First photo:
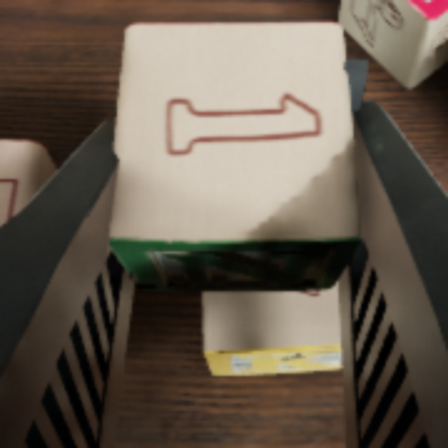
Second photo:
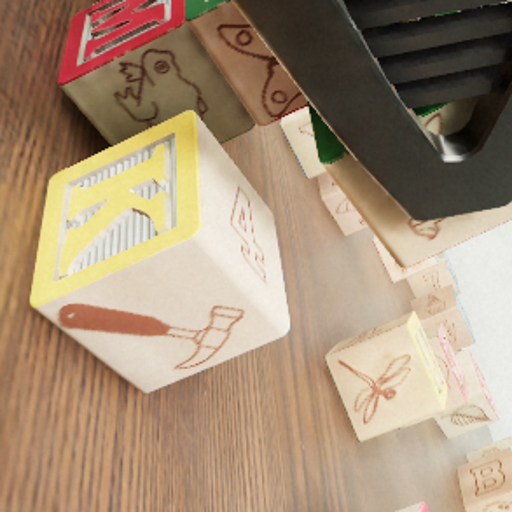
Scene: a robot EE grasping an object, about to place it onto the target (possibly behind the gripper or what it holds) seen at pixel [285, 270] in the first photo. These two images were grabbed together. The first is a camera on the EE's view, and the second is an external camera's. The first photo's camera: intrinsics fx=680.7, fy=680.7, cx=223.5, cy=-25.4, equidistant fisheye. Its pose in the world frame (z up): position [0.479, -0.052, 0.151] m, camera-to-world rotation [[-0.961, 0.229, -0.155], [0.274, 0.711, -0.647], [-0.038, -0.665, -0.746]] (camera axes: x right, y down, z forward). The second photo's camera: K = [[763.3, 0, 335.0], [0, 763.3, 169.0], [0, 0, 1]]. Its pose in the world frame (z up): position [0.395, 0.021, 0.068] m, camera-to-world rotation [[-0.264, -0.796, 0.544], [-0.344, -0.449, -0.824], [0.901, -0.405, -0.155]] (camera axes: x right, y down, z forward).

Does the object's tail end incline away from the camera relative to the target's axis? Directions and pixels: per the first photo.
No
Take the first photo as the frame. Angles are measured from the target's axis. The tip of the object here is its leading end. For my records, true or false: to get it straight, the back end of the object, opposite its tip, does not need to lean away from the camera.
False
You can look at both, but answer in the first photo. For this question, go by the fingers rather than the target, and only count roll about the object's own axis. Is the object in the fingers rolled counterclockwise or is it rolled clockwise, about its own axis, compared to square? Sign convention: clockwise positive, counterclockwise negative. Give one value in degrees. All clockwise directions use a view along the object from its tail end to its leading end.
0.7
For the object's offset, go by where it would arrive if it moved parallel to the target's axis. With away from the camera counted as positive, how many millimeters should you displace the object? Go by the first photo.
-6 mm
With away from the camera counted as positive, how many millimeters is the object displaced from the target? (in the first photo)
6 mm
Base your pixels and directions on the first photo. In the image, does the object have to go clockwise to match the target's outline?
No.
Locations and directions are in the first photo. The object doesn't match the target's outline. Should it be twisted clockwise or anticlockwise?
anticlockwise
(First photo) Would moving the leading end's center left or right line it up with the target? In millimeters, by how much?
Right, 9 mm
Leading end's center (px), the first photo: (236, 201)
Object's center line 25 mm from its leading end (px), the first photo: (234, 139)
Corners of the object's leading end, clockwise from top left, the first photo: (150, 117), (322, 116), (332, 290), (139, 290)
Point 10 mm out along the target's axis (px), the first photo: (288, 253)
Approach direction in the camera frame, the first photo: [0.04, 0.66, 0.75]
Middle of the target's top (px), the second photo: (243, 218)
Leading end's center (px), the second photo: (348, 166)
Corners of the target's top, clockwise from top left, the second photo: (194, 105), (273, 210), (293, 334), (201, 230)
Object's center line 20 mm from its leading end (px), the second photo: (449, 115)
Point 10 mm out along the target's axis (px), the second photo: (295, 195)
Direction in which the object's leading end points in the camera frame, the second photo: [-0.87, 0.44, 0.21]
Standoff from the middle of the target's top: 19 mm
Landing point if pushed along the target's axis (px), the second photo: (256, 208)
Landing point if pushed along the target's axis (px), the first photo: (238, 239)
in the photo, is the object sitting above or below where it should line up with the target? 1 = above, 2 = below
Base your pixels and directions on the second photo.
1
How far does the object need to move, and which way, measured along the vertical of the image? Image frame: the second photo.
1 mm toward the bottom
